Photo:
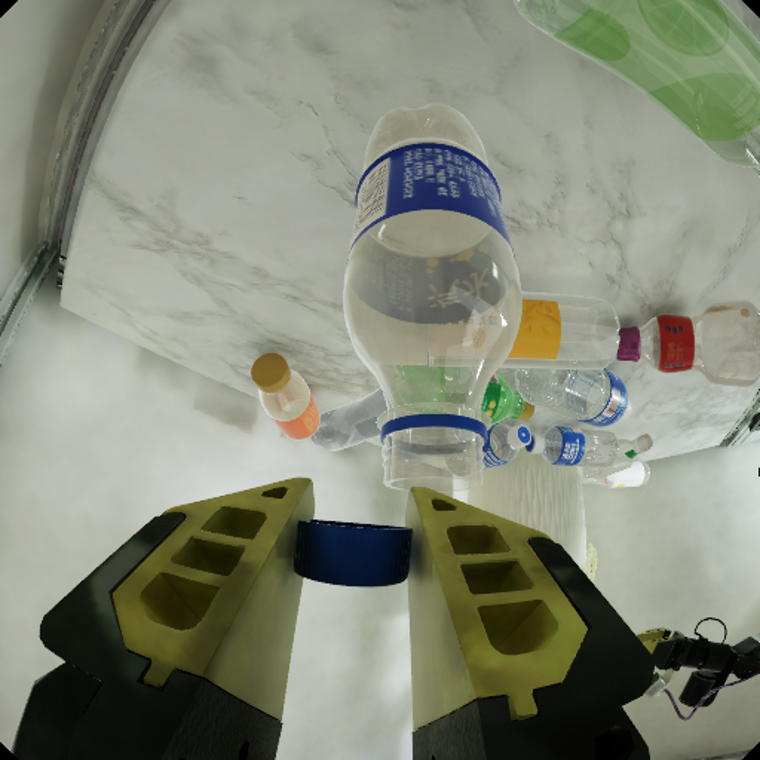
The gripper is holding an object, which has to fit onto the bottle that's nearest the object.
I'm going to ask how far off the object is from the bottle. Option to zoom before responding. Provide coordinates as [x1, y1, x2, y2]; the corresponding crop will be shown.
[210, 280, 590, 660]
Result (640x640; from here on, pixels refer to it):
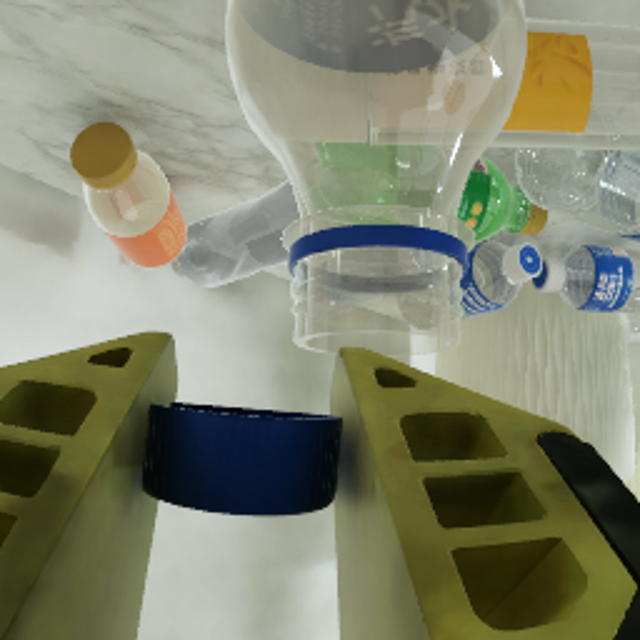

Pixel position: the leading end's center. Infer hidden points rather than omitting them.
[242, 411]

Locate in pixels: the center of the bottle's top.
[377, 346]

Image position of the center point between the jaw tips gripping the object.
[246, 367]

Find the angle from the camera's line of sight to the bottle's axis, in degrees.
81.3

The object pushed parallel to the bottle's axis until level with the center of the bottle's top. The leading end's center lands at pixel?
[248, 334]

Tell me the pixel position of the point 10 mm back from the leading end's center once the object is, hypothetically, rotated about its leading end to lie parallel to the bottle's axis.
[236, 480]

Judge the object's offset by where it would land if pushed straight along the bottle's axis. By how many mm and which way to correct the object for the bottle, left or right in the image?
19 mm right

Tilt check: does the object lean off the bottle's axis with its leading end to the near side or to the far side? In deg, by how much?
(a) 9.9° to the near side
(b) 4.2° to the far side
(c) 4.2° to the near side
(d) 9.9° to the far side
c

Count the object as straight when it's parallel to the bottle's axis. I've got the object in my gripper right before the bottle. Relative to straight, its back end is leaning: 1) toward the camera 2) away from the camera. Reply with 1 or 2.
2
